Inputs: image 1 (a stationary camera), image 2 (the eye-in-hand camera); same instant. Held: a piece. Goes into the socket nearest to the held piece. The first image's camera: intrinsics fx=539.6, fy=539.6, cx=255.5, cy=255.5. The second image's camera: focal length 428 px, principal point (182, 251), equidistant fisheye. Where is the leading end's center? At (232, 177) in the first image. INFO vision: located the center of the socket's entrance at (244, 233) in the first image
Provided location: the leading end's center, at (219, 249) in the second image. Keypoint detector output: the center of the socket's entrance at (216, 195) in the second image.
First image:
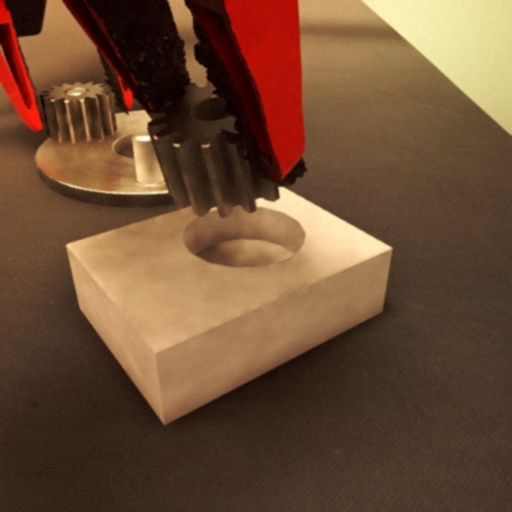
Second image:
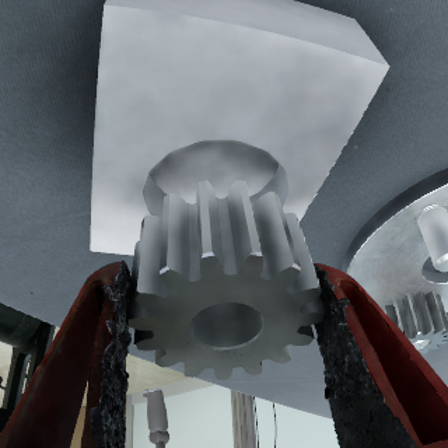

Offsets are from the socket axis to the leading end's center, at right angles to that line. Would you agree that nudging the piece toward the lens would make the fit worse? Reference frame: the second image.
Yes

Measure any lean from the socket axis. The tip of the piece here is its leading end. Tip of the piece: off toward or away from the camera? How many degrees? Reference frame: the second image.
Away, 14°

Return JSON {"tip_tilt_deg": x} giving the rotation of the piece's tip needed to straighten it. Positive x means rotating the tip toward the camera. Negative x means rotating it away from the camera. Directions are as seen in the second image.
{"tip_tilt_deg": 14}
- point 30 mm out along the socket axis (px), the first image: (243, 153)
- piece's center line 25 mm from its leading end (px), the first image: (216, 107)
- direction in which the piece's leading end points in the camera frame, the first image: [0.16, 0.73, 0.67]
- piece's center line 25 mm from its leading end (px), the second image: (227, 327)
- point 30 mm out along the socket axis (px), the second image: (223, 282)
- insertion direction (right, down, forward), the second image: [-0.01, -0.82, 0.57]
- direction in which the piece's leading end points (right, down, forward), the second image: [0.00, -0.66, 0.75]
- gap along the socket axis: 2.39 cm
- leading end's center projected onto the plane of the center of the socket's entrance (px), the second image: (214, 182)
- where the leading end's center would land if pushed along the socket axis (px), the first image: (234, 240)

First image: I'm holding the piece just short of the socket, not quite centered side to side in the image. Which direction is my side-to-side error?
Leftward.

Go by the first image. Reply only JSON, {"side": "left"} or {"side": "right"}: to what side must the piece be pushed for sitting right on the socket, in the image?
{"side": "right"}
